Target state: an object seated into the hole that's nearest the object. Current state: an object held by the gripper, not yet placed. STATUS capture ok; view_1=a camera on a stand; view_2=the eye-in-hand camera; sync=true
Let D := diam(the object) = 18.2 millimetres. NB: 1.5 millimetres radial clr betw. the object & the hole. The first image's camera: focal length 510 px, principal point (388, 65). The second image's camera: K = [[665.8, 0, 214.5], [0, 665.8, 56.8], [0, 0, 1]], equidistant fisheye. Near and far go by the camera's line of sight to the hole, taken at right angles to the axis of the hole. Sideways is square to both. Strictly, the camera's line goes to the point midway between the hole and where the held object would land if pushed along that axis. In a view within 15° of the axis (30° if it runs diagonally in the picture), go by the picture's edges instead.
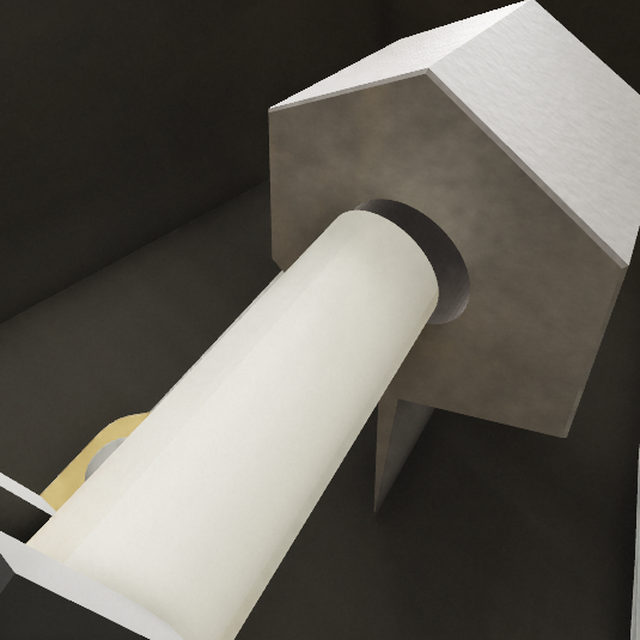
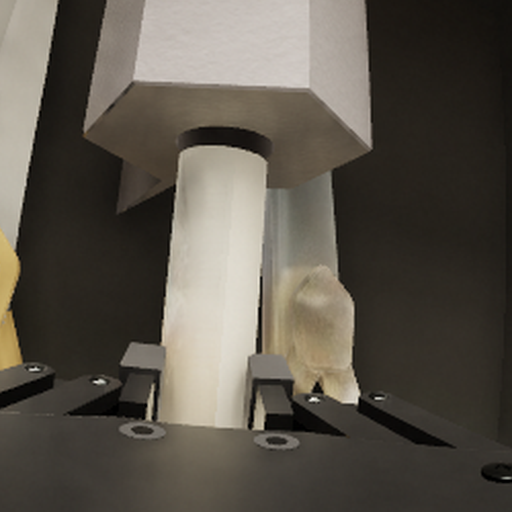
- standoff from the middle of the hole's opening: 4.0 mm
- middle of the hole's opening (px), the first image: (403, 262)
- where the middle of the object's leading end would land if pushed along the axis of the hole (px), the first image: (397, 247)
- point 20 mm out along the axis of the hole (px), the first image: (315, 367)
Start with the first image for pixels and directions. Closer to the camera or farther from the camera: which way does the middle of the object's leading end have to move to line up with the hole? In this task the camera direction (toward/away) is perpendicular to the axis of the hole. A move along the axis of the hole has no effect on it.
farther
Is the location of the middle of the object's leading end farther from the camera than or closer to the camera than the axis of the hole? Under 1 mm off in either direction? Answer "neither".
closer
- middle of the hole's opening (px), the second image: (225, 146)
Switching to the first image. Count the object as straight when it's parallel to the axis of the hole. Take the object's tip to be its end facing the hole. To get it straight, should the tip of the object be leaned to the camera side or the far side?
Lean it 2.8° to the far side.
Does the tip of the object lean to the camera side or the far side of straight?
It leans to the camera side, by 2.8°.
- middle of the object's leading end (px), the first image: (382, 264)
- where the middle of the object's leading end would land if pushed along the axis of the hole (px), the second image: (224, 141)
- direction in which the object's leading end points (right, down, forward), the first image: [0.52, -0.38, 0.77]
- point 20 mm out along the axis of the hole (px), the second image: (218, 236)
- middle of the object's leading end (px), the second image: (223, 159)
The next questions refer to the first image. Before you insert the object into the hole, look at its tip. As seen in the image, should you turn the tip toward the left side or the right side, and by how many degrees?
The right side, 2.8 degrees
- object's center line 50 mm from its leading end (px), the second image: (202, 403)
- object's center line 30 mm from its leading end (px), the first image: (216, 476)
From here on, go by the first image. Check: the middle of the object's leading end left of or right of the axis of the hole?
left
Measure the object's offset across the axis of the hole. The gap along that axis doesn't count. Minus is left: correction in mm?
2.0 mm
